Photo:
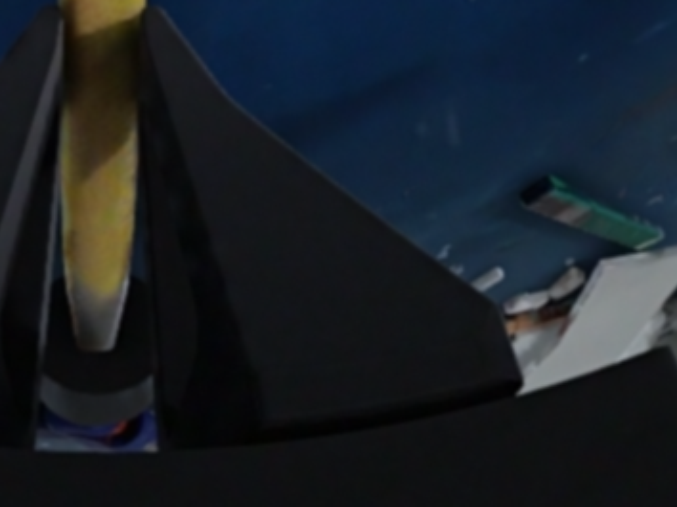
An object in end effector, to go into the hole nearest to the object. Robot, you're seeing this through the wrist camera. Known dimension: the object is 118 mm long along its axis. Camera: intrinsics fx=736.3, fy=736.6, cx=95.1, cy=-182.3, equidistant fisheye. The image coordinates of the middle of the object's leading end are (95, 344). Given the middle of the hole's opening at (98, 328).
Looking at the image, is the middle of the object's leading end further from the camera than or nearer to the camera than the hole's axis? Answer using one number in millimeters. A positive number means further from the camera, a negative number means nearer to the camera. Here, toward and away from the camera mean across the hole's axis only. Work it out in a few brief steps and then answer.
Leading end at (95, 344), hole at (98, 328)
Gap along the axis ≈ 1.6 mm
Pushed straight in, it lands at (95, 346)
Its miss has a component of 17.8 px nearer to the camera
Scale that way ≈ 3.85 px/mm
Offset = 17.8 / 3.85 = 4.6 mm
Answer: -4.6
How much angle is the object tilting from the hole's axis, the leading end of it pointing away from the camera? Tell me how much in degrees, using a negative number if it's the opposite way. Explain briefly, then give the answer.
Leading end at (95, 344)
50 mm back along its center line: (98, 195)
If it were straight, that would be at (96, 243)
The difference has a component of 52.2 px further from the camera
At about 4.74 px/mm, that's 52.2 / 4.74 = 11.0 mm
Its tail end leans asin(11.0 / 50) = 13° that way, so its leading end points nearer to the camera
Answer: -13
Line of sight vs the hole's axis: 22 degrees
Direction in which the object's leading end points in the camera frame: [-0.01, 0.96, 0.27]
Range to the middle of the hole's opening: 17.9 cm
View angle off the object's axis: 33 degrees
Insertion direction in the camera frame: [0.00, 0.88, 0.47]
